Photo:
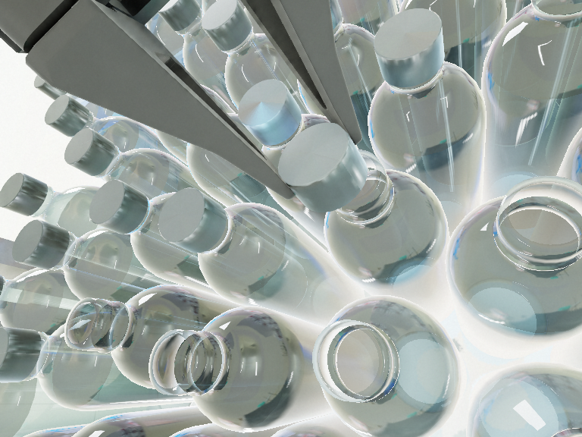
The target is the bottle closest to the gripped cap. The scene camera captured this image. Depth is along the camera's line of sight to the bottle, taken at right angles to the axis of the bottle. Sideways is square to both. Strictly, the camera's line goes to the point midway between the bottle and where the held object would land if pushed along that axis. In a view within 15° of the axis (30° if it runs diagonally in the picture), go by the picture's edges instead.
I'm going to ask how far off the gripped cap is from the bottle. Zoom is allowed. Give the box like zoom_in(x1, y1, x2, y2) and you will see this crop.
zoom_in(270, 100, 410, 240)
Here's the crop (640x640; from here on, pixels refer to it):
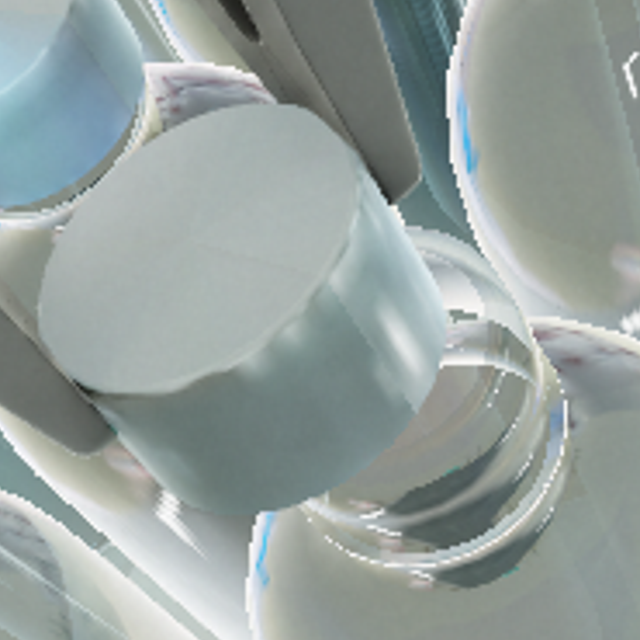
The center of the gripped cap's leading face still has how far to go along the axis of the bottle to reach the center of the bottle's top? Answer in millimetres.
6 mm
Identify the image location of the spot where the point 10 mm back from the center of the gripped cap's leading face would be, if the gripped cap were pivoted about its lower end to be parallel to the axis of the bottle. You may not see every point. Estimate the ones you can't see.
x=242, y=310
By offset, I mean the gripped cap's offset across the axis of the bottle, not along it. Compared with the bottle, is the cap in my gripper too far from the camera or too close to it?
It's too close to the camera.
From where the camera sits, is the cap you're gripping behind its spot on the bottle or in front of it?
In front
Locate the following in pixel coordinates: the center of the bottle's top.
x=371, y=349
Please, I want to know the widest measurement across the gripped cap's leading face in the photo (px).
341
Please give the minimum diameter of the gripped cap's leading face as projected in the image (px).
233
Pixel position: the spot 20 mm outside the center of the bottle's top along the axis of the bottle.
x=294, y=223
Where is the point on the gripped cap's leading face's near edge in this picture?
x=351, y=478
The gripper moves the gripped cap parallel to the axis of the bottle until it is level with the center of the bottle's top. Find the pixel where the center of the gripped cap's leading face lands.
x=308, y=402
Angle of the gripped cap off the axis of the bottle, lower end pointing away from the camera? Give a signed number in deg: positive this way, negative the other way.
-11.6
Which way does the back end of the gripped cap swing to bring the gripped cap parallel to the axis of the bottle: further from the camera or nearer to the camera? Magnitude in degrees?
11.6° nearer
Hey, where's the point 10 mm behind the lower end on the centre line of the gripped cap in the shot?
x=230, y=296
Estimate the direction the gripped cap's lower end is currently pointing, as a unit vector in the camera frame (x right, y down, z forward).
[0.52, 0.50, 0.69]
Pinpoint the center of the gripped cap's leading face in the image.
x=285, y=370
